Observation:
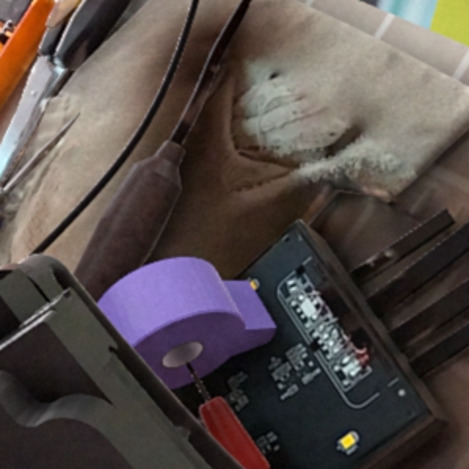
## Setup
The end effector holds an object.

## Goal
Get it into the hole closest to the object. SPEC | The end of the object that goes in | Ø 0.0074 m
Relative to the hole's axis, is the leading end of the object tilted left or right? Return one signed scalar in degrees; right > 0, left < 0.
-3
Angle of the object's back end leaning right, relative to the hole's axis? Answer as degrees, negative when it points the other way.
3
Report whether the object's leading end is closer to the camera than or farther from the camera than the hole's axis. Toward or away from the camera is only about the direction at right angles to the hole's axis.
Farther
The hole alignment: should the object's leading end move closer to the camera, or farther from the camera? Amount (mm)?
Closer, 2 mm
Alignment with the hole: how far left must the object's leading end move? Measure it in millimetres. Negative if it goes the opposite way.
0
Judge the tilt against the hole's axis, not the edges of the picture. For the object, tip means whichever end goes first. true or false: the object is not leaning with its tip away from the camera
true
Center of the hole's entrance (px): (182, 354)
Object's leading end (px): (186, 360)
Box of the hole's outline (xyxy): [162, 342, 202, 367]
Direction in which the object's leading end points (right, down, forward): [-0.47, -0.74, 0.48]
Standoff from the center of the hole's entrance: 1 mm
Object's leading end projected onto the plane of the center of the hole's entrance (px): (184, 357)
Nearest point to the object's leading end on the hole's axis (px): (184, 357)
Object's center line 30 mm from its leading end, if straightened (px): (233, 454)
